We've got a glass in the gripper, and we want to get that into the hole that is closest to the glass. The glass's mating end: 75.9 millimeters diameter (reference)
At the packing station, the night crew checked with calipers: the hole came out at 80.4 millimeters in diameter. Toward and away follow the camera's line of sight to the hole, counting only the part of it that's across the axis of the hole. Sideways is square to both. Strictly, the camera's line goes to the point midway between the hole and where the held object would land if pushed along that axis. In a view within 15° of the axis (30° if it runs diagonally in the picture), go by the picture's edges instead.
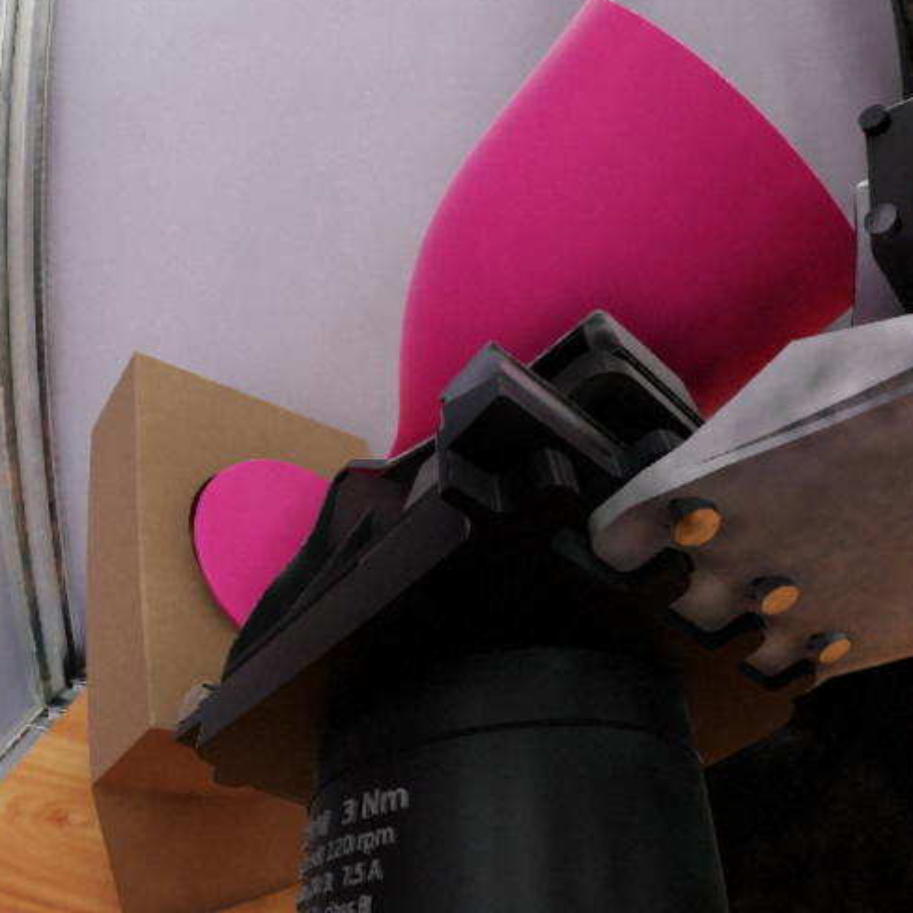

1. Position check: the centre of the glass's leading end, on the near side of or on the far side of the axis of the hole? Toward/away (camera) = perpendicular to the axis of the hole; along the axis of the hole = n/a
near side
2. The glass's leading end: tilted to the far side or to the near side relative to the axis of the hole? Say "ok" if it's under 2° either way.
far side
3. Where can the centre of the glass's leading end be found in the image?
(304, 561)
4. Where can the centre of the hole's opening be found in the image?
(300, 561)
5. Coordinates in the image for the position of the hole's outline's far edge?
(345, 514)
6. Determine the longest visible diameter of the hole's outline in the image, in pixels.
248
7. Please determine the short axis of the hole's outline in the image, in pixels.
152
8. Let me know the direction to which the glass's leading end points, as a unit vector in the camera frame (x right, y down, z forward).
[-0.54, 0.59, 0.60]
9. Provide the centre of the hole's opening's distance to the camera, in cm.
22.0 cm
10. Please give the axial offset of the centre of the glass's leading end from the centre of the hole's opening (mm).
6.0
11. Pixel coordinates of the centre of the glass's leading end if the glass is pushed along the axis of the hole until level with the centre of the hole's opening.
(293, 572)
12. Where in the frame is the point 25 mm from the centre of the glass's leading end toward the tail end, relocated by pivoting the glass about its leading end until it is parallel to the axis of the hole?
(351, 511)
